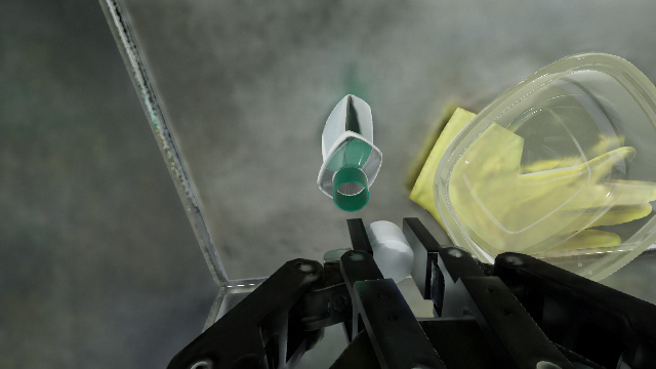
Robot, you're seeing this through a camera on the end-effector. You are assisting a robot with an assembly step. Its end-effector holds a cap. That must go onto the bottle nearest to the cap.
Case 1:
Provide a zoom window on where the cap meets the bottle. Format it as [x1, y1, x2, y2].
[320, 130, 470, 280]
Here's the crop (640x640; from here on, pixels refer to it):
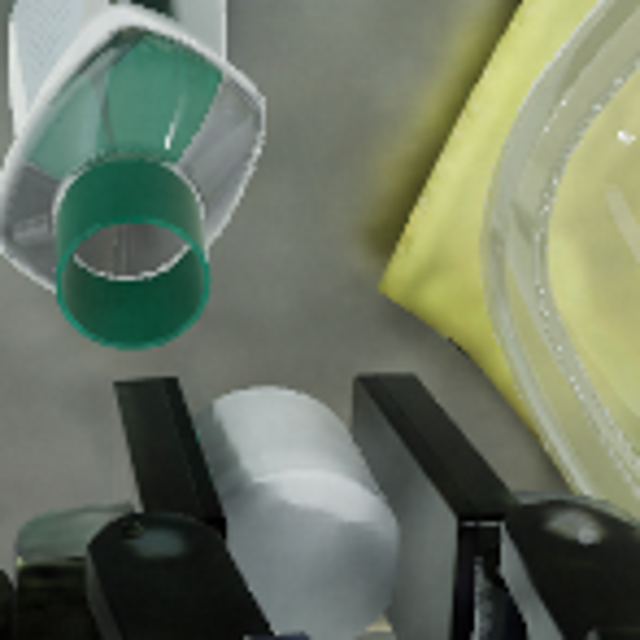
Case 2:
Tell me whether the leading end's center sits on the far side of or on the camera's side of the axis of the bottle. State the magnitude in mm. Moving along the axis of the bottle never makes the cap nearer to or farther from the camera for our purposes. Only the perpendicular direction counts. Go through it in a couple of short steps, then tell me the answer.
Leading end at [258, 478], bottle at [132, 284]
Gap along the axis ≈ 30.1 mm
Pushed straight on, it lands at [232, 332]
Its miss has a component of 58.8 px away from the camera
Scale that way ≈ 6.52 px/mm
Offset = 58.8 / 6.52 = 9.0 mm
Final answer: 9.0 mm to the far side
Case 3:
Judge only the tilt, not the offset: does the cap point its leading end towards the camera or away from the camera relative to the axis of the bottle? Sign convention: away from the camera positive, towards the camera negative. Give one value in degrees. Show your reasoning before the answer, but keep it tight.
If it were straight, the cap would be seen about 39° from end-on
It's seen about 32° from end-on
Its rear end leans 39 - 32 = 7° towards the camera, so its leading end points away from the camera
Final answer: 7
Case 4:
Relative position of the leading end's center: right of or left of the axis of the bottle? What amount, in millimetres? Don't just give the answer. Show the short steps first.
Leading end at [258, 478], bottle at [132, 284]
Gap along the axis ≈ 30.1 mm
Pushed straight on, it lands at [232, 332]
Its miss has a component of 93.3 px right
Scale that way ≈ 7.7 px/mm
Offset = 93.3 / 7.7 = 12.1 mm
Final answer: 12.1 mm right
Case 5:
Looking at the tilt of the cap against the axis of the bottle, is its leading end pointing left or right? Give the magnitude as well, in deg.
6° left
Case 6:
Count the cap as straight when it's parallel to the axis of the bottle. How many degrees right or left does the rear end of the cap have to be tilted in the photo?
6° left.
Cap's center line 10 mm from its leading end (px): [277, 525]
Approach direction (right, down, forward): [0.02, -0.49, 0.87]
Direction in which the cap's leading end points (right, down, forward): [-0.07, -0.35, 0.94]
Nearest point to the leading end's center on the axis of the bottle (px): [142, 426]
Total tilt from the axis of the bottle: 10°
